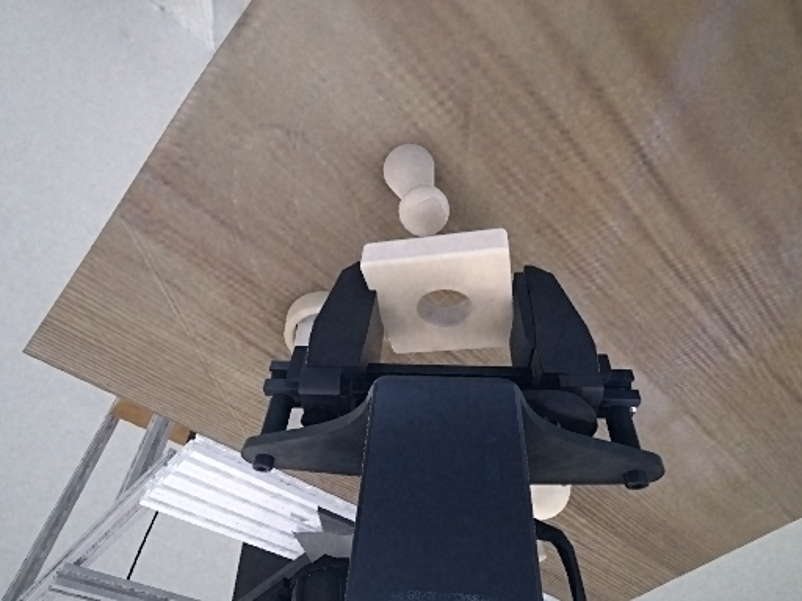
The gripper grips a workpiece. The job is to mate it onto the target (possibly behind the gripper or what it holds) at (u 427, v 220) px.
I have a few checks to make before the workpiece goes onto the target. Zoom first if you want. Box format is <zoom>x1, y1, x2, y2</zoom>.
<zoom>290, 160, 520, 390</zoom>
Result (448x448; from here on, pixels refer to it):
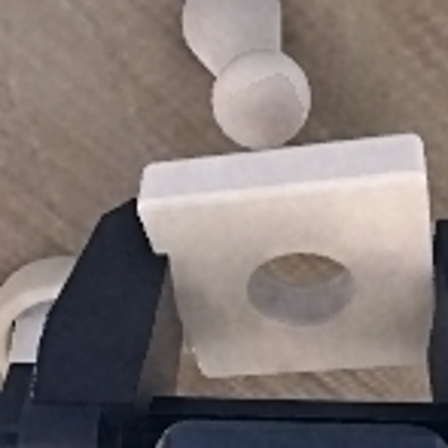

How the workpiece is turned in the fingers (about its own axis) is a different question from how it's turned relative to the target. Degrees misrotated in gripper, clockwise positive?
-9°

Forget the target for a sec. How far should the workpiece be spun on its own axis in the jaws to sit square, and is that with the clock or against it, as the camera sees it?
9 degrees with the clock

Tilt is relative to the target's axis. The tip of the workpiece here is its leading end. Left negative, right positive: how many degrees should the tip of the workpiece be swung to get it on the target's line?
-14°

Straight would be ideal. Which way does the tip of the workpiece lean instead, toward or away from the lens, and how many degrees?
Toward the lens, 11°

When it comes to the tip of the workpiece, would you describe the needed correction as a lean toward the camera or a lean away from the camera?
Away

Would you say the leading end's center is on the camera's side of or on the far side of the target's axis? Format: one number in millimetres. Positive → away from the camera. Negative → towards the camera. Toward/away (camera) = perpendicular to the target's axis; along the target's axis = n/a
9

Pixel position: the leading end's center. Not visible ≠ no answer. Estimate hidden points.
(299, 246)

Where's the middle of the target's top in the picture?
(267, 118)

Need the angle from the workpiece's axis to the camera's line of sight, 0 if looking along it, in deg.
46

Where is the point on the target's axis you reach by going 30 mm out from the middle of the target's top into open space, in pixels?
(294, 191)

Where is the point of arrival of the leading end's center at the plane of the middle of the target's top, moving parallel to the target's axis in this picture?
(271, 162)

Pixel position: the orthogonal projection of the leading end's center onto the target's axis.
(296, 197)
